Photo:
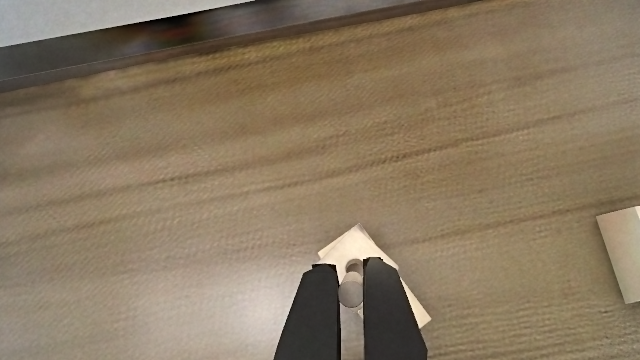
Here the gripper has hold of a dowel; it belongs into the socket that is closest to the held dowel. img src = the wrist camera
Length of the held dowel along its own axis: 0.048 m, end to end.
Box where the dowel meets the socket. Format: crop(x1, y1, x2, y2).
crop(290, 260, 390, 360)
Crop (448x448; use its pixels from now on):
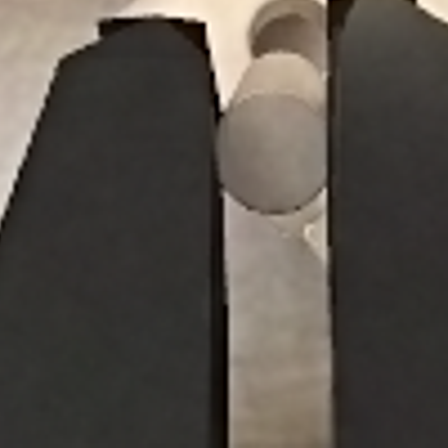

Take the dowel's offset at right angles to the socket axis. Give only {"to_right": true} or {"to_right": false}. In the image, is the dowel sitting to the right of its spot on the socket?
{"to_right": false}

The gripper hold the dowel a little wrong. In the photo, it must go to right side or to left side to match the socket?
Right side

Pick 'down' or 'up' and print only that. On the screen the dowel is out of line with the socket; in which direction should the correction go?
up

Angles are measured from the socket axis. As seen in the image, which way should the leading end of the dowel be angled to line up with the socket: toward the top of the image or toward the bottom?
bottom
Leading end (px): (281, 98)
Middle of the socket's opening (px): (294, 39)
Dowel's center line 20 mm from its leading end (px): (278, 117)
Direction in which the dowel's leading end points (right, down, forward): [0.10, 0.17, 0.98]
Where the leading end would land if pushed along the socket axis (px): (281, 101)
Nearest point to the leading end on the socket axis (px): (294, 34)
